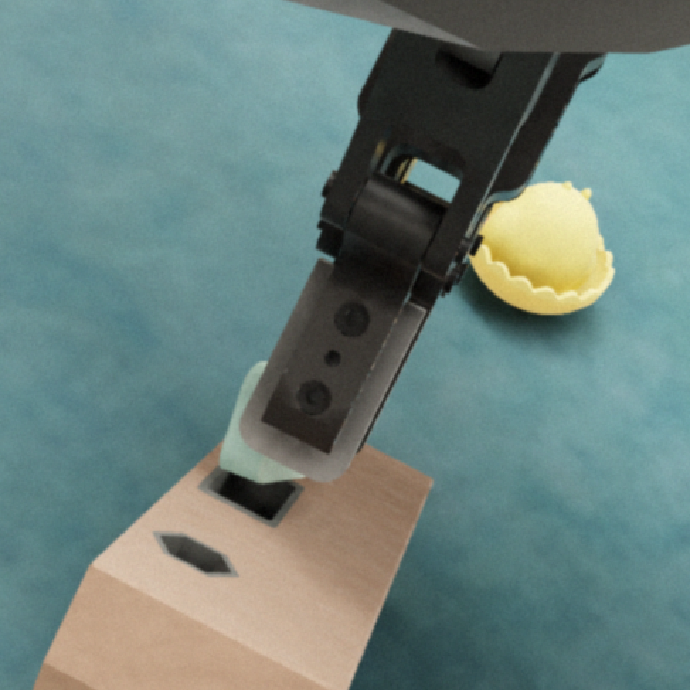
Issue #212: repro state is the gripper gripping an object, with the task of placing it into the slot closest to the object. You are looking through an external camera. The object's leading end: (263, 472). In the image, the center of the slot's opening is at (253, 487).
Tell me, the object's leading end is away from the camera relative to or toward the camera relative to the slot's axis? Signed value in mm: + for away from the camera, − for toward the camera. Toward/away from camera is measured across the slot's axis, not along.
-0.1
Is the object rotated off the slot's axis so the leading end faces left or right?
Right
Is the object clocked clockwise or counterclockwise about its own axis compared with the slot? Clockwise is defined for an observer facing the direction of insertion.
Clockwise
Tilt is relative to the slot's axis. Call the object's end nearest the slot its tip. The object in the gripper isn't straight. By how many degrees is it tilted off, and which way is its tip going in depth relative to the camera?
4°, tip toward the camera
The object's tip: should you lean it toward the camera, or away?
away
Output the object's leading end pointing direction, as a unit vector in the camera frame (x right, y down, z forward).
[-0.30, 0.95, 0.14]
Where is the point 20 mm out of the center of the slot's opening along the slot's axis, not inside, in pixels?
(296, 399)
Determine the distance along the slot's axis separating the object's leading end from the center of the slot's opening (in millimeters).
3.8
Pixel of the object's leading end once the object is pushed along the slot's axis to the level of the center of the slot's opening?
(255, 489)
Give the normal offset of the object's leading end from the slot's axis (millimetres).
0.6
